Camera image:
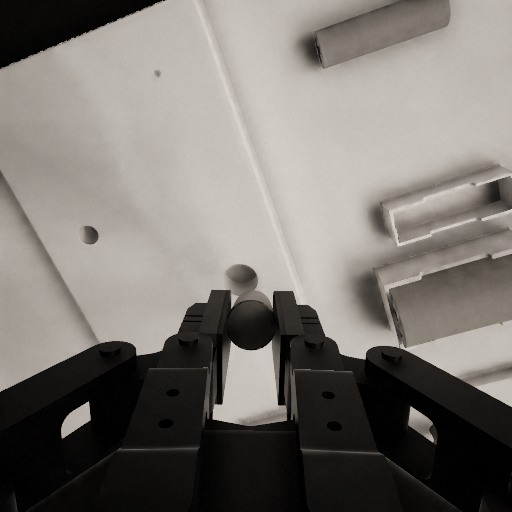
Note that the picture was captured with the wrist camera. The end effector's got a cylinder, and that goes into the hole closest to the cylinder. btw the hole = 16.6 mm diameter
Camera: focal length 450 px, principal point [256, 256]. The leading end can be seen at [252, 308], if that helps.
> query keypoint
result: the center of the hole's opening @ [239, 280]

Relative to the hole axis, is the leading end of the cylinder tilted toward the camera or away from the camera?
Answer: Away

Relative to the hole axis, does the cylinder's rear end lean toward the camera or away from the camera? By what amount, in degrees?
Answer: Toward, 24°

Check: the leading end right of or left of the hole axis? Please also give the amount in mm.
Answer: Right, 7 mm

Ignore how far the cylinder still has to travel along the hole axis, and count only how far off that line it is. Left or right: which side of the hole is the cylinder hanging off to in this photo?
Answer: right
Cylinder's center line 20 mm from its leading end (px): [252, 314]
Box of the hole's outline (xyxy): [222, 264, 257, 295]
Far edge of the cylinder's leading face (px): [251, 327]
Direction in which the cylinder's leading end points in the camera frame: [0.00, 0.01, 1.00]
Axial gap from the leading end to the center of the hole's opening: 26 mm
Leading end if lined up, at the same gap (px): [236, 307]
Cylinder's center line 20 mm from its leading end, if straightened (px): [251, 335]
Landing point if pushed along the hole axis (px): [254, 281]
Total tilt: 24°
